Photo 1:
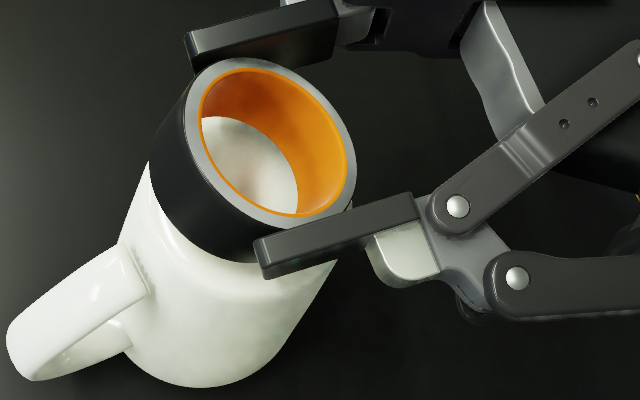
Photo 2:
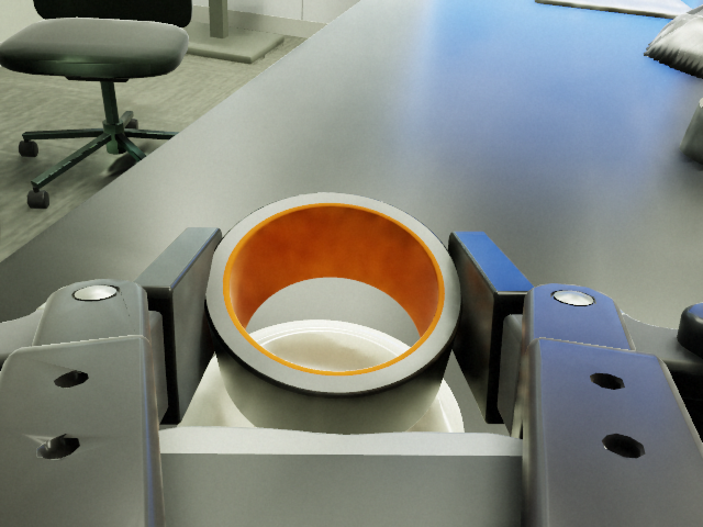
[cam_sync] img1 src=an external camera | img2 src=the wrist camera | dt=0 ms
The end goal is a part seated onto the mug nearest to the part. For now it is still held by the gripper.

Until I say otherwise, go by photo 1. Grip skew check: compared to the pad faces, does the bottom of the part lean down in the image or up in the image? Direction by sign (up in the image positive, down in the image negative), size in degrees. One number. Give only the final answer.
-2

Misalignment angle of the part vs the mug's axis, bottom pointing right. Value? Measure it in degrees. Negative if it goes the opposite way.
-12

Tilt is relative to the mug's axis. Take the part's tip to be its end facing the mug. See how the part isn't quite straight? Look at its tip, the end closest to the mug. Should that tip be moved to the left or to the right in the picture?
Right

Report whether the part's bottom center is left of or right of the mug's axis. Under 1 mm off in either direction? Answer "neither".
Left

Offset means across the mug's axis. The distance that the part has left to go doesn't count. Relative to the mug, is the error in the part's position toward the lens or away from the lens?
Toward the lens

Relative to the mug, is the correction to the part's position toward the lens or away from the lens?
Away from the lens

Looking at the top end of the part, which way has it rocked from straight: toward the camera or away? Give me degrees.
Away from the camera, 10°

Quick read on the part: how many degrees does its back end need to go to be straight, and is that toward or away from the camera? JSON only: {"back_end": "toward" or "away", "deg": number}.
{"back_end": "toward", "deg": 10}
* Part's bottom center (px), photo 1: (235, 179)
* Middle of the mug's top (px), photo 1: (254, 191)
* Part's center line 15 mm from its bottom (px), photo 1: (261, 152)
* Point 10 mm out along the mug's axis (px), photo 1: (262, 176)
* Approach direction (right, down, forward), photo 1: [-0.30, 0.39, 0.87]
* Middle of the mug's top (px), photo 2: (324, 403)
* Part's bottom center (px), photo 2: (332, 347)
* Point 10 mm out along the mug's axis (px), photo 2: (327, 368)
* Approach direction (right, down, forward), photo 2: [-0.08, 0.82, 0.56]
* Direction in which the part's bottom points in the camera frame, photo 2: [-0.08, 0.65, 0.76]
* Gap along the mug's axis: 9.2 mm
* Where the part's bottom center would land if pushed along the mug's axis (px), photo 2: (330, 379)
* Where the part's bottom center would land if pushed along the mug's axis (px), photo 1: (229, 193)
